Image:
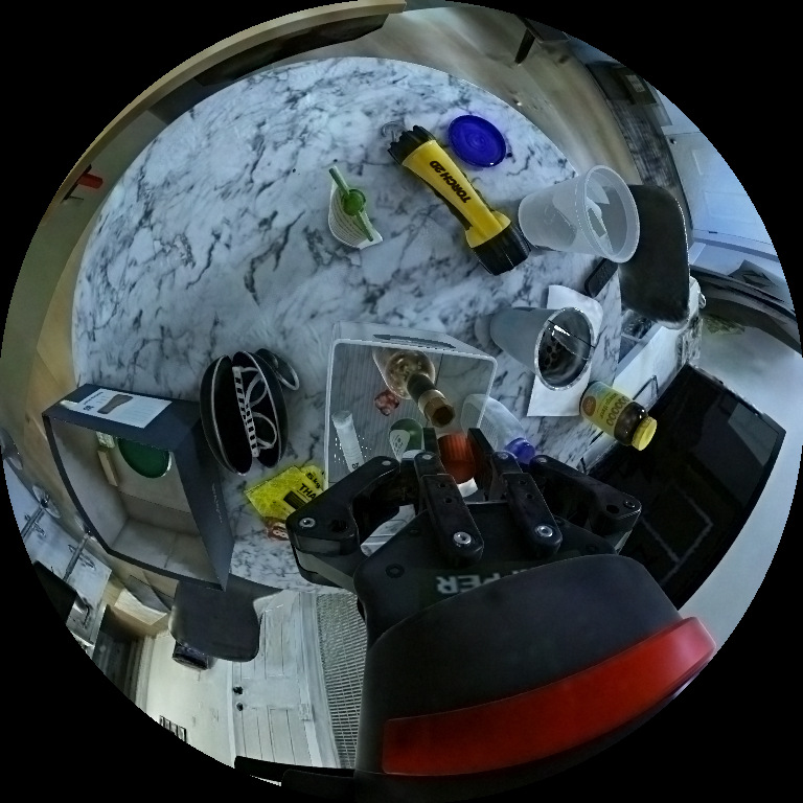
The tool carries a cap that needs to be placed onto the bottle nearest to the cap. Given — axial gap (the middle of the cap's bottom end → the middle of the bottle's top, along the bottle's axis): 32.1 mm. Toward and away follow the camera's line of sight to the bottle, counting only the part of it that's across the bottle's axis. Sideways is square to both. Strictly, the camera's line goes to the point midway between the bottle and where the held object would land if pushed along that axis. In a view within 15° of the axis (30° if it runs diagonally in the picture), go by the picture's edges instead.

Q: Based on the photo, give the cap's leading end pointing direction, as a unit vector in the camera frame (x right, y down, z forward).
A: [0.00, -0.61, 0.79]
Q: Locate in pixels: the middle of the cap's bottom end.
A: [451, 447]
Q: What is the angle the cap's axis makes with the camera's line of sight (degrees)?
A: 48°
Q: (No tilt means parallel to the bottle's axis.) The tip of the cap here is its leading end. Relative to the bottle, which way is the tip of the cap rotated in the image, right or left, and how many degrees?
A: Right, 17 degrees
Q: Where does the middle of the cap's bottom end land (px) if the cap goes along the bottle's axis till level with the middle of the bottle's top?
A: [433, 421]
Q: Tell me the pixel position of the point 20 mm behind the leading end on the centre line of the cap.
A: [455, 473]
